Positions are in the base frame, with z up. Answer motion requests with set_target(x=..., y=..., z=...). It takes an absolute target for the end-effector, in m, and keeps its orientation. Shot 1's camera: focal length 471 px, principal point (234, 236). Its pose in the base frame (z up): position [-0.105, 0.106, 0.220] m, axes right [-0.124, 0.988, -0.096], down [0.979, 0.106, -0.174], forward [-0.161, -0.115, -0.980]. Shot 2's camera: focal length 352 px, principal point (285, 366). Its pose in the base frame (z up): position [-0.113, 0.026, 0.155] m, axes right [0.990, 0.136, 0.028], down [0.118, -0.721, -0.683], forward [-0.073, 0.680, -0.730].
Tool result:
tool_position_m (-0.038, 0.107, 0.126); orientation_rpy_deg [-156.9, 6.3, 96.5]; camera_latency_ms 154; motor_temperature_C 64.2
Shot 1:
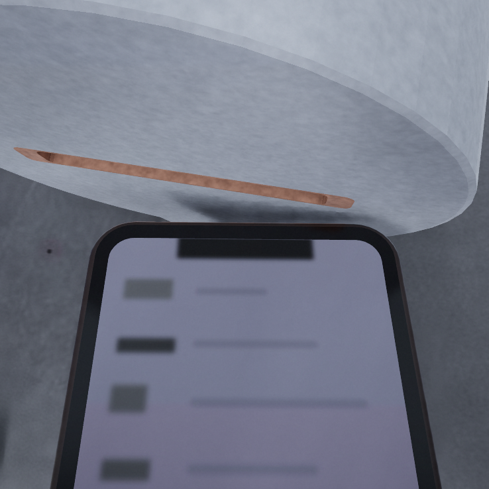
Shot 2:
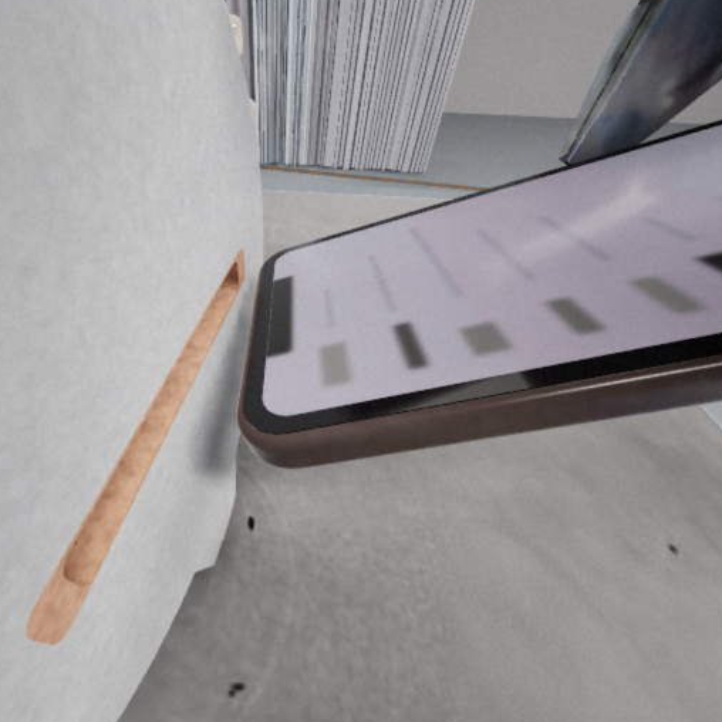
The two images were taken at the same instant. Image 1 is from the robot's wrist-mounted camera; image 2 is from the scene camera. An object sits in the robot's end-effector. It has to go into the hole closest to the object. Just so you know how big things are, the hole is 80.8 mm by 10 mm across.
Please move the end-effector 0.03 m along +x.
set_target(x=-0.008, y=0.107, z=0.126)

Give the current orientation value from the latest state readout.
[-156.9, 6.3, 96.5]
